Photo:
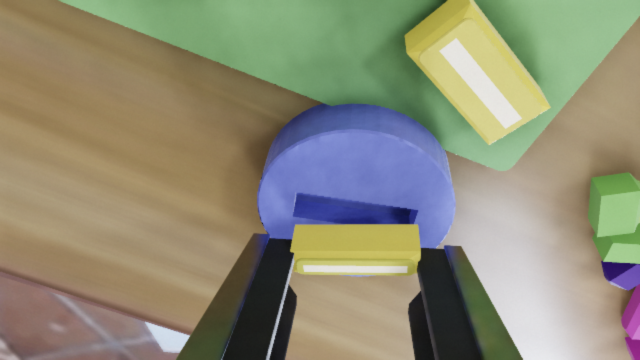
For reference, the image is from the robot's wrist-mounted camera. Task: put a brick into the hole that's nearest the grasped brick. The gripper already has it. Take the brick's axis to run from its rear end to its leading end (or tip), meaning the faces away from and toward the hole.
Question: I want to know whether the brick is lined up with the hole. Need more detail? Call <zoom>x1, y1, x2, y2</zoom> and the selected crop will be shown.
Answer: <zoom>230, 100, 480, 350</zoom>
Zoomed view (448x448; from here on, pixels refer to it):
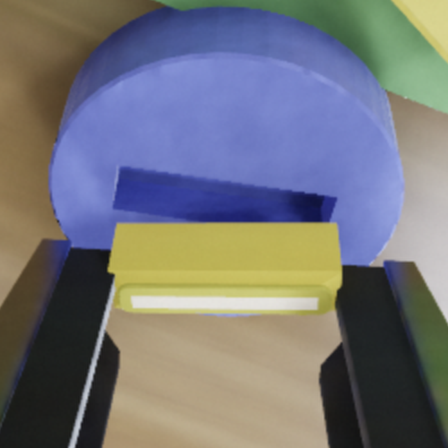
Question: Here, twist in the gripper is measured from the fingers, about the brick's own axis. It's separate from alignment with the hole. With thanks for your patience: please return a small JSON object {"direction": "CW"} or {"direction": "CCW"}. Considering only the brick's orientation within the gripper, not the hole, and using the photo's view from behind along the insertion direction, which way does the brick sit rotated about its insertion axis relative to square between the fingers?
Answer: {"direction": "CCW"}
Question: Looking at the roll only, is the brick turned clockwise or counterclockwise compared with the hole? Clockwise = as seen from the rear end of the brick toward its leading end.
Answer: Counterclockwise
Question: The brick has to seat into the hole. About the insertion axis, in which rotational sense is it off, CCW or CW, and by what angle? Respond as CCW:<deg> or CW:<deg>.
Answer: CCW:11.8
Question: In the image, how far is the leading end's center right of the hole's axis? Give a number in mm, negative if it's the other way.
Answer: 0.8
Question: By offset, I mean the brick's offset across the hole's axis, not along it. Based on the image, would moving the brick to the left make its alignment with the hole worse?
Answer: No
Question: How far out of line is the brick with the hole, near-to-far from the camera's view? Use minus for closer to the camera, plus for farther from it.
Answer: +2.2 mm
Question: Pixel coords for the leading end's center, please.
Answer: (226, 242)
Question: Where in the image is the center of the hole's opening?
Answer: (222, 203)
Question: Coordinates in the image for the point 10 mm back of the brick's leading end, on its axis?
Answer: (224, 293)
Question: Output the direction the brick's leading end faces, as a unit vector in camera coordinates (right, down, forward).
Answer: [0.09, -0.62, 0.78]
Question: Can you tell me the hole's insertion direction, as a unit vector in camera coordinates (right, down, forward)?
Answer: [0.09, -0.63, 0.77]
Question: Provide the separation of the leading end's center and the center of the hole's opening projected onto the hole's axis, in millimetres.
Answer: 6.1 mm
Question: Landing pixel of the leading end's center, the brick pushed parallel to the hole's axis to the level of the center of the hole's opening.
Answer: (227, 213)
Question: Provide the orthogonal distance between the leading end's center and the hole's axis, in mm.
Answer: 2.3 mm
